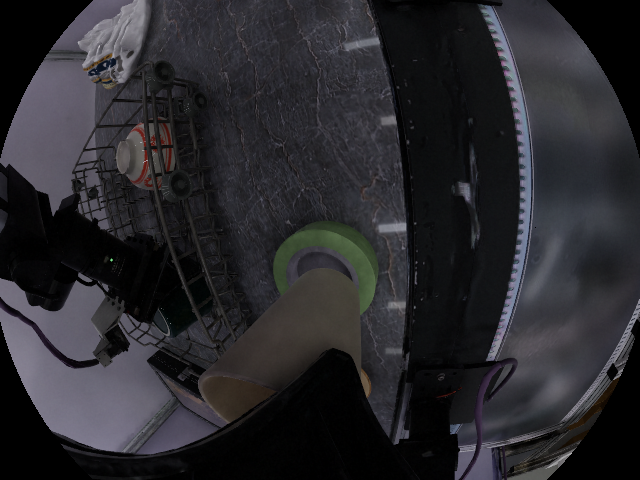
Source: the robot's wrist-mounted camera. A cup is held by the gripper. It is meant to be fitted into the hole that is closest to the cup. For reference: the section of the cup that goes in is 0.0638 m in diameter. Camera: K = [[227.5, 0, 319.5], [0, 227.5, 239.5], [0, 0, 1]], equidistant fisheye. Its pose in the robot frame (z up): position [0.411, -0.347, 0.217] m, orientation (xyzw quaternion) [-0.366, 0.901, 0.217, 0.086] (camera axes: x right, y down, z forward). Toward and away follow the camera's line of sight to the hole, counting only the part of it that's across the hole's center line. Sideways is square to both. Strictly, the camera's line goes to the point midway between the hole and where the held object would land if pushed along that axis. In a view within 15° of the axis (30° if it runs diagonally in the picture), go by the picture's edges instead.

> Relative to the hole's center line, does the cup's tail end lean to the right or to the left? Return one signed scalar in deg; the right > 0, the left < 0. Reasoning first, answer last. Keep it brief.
Leading end at [326, 296]
50 mm back along its center line: [312, 332]
If it were straight, that would be at [306, 331]
The difference has a component of 4.9 px to the right
At about 1.34 px/mm, that's 4.9 / 1.34 = 3.7 mm
Its tail end leans asin(3.7 / 50) = 4° that way, so its leading end points to the left
Answer: 4
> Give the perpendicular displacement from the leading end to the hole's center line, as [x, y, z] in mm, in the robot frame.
[10.8, 5.2, 0.0]
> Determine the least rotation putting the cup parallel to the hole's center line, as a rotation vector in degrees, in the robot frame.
[-3, 3, 0]
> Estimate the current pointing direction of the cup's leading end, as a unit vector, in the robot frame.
[0.06, 0.06, -1.00]
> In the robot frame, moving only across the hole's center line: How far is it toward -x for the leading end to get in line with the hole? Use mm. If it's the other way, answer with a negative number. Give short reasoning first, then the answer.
Move to the right ≈ -11.8 mm, along [-0.96, -0.28, 0.00]
Move away from the viewer ≈ 2.0 mm, along [-0.28, 0.96, 0.00]
x: -11.8 × -0.96 + 2.0 × -0.28 = 10.8 mm
Answer: -10.8
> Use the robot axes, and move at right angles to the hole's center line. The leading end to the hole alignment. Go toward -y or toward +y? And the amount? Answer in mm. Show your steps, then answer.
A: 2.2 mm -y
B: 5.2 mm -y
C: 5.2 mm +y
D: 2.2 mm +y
Move to the right ≈ -11.8 mm, along [-0.96, -0.28, 0.00]
Move away from the viewer ≈ 2.0 mm, along [-0.28, 0.96, 0.00]
y: -11.8 × -0.28 + 2.0 × 0.96 = 5.2 mm
Answer: C
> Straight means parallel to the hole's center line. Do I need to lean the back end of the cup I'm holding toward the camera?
No.
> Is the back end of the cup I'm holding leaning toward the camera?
Yes.
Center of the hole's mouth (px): [320, 281]
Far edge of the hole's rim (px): [308, 303]
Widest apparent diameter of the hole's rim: 65 px
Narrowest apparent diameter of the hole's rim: 53 px
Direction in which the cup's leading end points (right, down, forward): [0.23, -0.33, 0.91]
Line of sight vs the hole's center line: 35°
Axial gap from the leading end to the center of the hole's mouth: 18.0 mm
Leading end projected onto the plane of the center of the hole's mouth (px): [331, 286]
